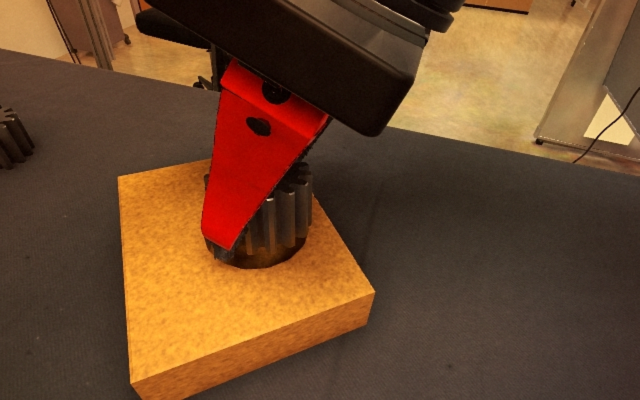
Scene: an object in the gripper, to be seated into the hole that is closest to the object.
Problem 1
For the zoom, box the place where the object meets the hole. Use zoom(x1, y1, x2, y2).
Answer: zoom(150, 80, 370, 300)
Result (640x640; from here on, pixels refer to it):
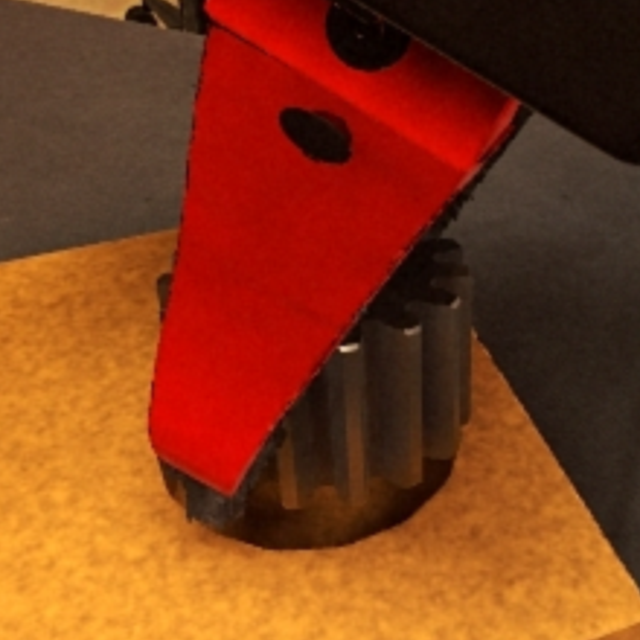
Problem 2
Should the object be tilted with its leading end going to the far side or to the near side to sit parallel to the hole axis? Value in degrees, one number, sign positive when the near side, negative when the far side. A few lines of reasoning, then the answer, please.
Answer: Leading end at (328, 417)
10 mm back along its center line: (324, 361)
If it were straight, that would be at (324, 368)
The difference has a component of 8.4 px to the far side
At about 4.77 px/mm, that's 8.4 / 4.77 = 1.8 mm
Its upper end leans asin(1.8 / 10) = 10° that way, so its leading end points to the near side
So: -10
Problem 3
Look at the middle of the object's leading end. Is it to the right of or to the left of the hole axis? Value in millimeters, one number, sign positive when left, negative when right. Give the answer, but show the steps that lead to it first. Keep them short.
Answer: Leading end at (328, 417), hole at (311, 429)
Gap along the axis ≈ 4.3 mm
Pushed straight in, it lands at (329, 436)
Its miss has a component of 17.1 px right
Scale that way ≈ 6.66 px/mm
Offset = 17.1 / 6.66 = 2.6 mm
So: -2.6
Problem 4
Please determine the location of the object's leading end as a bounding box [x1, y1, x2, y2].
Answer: [182, 342, 469, 510]
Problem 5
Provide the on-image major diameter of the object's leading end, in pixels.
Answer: 288 px
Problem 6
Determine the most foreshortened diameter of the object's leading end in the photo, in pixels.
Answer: 166 px
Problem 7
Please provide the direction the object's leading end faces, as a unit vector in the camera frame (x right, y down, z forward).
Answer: [-0.03, 0.85, 0.53]
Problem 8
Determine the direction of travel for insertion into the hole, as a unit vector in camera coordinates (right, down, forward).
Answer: [-0.06, 0.74, 0.67]
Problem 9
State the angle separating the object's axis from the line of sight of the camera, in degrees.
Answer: 54°
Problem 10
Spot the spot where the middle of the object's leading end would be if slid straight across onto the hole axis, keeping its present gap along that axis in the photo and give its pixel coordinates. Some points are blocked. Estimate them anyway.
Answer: (309, 409)
